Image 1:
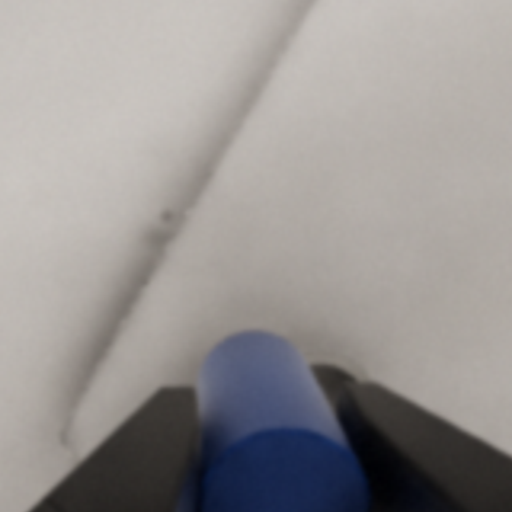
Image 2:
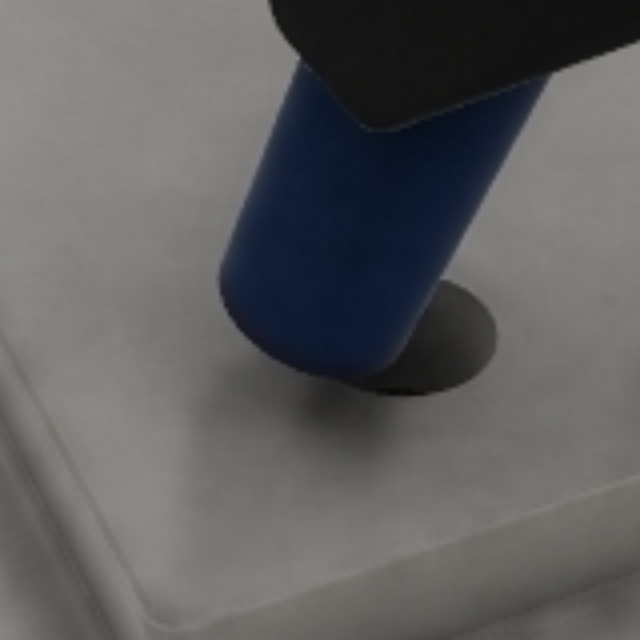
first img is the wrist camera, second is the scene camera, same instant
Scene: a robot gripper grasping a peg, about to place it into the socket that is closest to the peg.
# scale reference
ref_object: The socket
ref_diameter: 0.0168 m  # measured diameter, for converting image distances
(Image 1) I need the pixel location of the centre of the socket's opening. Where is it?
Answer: (321, 409)
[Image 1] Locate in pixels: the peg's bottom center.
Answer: (254, 386)
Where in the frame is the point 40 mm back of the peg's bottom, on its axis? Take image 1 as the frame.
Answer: (278, 480)
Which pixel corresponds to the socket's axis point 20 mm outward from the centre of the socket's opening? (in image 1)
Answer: (326, 396)
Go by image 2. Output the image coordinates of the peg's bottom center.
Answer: (312, 305)
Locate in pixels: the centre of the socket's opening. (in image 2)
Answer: (400, 330)
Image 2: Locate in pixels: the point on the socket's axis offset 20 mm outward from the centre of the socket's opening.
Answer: (410, 124)
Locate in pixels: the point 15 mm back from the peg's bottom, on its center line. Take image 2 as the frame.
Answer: (377, 167)
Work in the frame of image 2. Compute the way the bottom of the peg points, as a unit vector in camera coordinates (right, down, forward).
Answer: [-0.37, 0.49, 0.79]
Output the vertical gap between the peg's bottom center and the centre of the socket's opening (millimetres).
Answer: 7 mm
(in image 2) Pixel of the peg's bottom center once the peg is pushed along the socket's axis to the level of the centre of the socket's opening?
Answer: (312, 376)
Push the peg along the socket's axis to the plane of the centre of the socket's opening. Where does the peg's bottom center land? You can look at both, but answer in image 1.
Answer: (256, 391)
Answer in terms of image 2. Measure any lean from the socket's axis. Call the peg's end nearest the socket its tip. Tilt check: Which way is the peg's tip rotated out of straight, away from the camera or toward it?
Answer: The tip is rotated 7° away from the camera.
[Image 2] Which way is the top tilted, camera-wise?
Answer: Toward the camera.
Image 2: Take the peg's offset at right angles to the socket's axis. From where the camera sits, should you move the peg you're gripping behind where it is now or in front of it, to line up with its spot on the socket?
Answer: Behind
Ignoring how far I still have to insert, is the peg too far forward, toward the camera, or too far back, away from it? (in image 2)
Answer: It's too far forward.
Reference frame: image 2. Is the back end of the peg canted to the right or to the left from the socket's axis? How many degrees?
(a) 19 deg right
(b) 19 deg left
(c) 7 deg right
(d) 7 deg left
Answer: a
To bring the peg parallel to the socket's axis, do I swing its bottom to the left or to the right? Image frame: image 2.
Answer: Right
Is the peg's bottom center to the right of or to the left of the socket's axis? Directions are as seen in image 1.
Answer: Left
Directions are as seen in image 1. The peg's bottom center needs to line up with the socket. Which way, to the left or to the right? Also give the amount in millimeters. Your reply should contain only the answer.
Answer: Right, 9 mm
